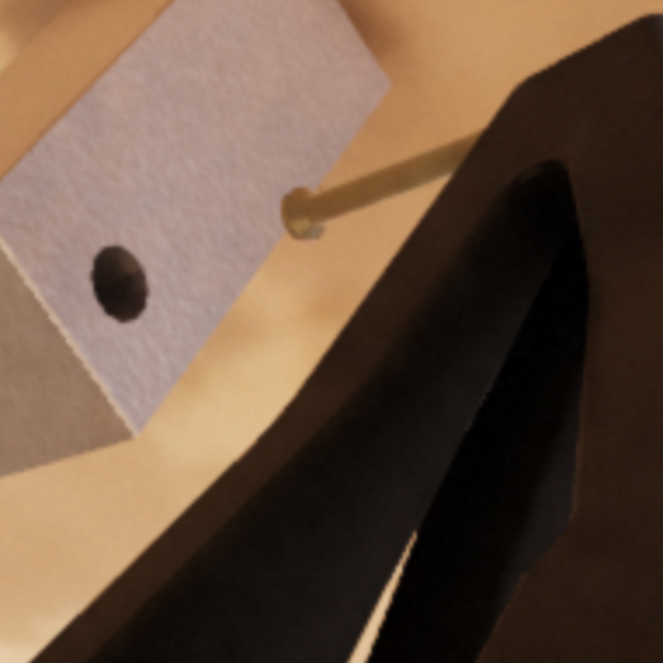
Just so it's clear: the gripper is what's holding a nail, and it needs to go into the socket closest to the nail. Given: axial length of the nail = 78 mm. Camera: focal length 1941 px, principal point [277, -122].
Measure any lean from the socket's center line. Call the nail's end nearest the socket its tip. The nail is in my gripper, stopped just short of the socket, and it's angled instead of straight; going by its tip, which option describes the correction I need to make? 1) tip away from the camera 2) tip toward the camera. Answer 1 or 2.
2
